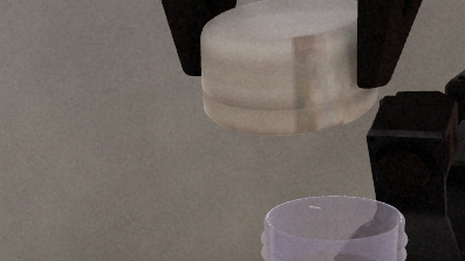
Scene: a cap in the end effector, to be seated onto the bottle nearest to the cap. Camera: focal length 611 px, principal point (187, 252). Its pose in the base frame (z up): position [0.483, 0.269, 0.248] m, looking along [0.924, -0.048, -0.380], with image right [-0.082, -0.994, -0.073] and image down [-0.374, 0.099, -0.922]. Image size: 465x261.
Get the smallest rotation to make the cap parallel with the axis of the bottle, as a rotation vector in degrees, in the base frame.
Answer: [4, 12, 0]
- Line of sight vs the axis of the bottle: 71°
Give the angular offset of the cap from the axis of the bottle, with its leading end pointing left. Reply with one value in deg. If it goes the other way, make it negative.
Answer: -1
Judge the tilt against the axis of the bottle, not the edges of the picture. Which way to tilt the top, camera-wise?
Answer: Away from the camera.
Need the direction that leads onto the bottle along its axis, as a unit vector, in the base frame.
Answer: [0.00, 0.00, -1.00]
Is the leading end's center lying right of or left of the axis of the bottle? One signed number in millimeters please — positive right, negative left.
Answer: -10.9
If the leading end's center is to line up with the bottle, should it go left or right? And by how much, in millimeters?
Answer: 10.9 mm right
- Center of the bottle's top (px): (332, 216)
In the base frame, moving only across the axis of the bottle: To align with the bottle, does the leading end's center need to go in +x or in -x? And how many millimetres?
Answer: 6.4 mm -x
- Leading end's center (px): (288, 101)
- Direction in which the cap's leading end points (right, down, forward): [0.13, 0.82, 0.56]
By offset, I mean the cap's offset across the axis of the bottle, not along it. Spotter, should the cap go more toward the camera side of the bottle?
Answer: Yes
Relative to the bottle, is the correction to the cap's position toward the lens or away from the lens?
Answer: Toward the lens
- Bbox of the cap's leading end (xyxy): [204, 72, 376, 138]
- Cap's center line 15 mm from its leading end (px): (286, 40)
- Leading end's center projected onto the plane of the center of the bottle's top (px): (289, 211)
